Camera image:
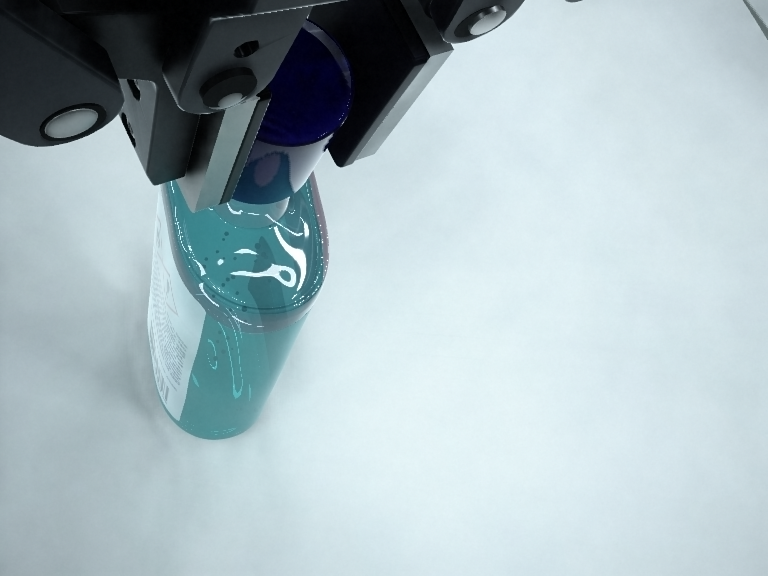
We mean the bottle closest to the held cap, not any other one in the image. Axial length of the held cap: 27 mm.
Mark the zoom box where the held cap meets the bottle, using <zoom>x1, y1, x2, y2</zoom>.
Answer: <zoom>30, 0, 420, 390</zoom>
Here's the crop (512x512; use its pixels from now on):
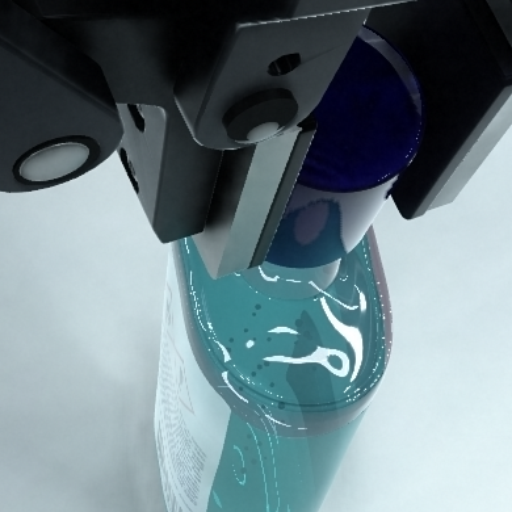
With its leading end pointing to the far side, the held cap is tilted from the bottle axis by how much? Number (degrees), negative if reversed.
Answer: 11
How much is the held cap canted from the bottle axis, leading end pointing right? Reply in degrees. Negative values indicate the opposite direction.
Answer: -4
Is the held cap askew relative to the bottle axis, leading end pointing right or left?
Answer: Left
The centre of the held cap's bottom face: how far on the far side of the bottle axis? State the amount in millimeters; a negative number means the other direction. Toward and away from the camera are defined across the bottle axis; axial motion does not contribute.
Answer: 2
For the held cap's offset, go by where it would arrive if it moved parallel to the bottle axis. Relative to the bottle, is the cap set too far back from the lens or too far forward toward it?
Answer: Too far back from the lens, 2 mm.
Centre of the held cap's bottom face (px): [294, 194]
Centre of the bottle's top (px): [287, 256]
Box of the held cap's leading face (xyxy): [212, 121, 372, 269]
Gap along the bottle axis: 12 mm
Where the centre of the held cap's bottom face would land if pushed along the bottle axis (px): [282, 243]
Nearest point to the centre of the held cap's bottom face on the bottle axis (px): [299, 207]
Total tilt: 11 deg
